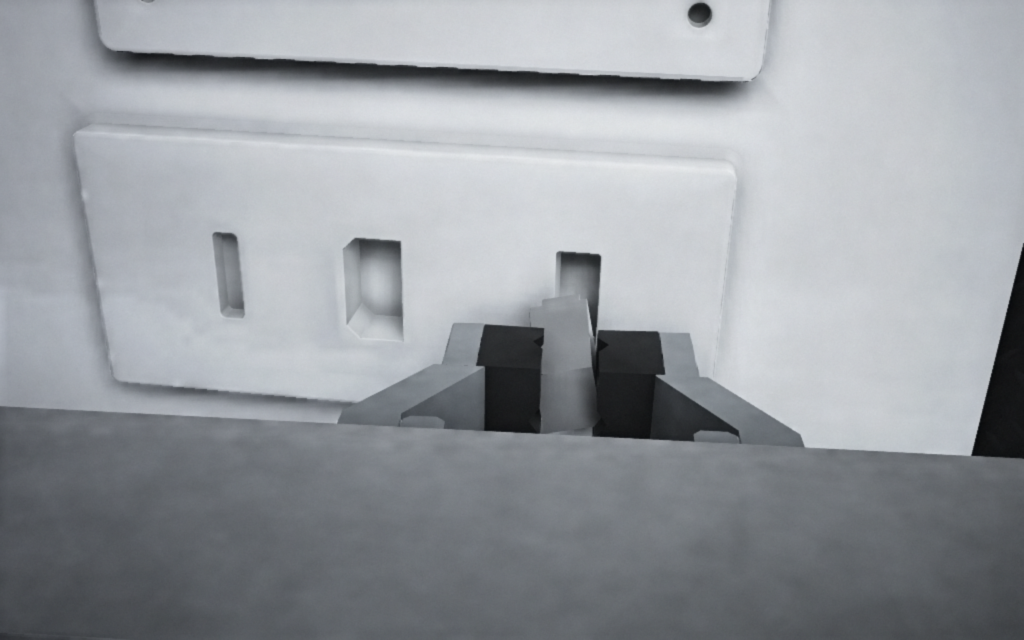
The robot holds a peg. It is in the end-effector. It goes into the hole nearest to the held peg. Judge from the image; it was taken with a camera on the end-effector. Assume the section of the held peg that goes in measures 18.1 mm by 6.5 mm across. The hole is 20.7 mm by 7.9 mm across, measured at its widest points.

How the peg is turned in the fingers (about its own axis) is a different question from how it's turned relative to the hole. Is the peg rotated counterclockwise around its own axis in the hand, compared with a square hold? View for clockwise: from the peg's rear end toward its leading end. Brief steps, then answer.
Across its leading end, its midline runs from (551, 348) to (587, 343)
Square in the fingers, that would run from (550, 345) to (588, 346)
So it's rolled about 12° counterclockwise
=> yes
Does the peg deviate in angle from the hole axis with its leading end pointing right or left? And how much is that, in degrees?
3 degrees left
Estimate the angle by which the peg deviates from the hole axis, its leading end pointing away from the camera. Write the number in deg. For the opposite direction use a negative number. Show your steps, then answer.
Leading end at (569, 346)
20 mm back along its center line: (568, 387)
If it were straight, that would be at (557, 402)
The difference has a component of 16.5 px closer to the camera
At about 5.57 px/mm, that's 16.5 / 5.57 = 3.0 mm
Its rear end leans asin(3.0 / 20) = 9° that way, so its leading end points farther from the camera
=> 9
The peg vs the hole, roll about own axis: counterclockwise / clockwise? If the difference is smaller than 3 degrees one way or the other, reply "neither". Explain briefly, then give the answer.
Across its leading end, its midline runs from (551, 348) to (587, 343)
Matched to the hole, that would run from (550, 345) to (588, 347)
So it's rolled about 13° counterclockwise
=> counterclockwise
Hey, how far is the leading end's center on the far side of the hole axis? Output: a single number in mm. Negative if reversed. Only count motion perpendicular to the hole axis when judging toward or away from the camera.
4.4
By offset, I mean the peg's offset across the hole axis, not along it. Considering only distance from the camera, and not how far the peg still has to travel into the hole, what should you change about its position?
Move it closer to the camera
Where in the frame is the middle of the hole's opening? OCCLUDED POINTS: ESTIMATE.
(576, 306)
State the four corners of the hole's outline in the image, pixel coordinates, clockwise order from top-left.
(556, 251), (601, 254), (594, 360), (551, 356)
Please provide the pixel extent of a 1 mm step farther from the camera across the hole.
5.1
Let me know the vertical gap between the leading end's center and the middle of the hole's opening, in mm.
6.9
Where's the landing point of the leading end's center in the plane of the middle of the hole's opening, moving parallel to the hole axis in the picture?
(572, 329)
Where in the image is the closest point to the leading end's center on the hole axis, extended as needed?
(572, 323)
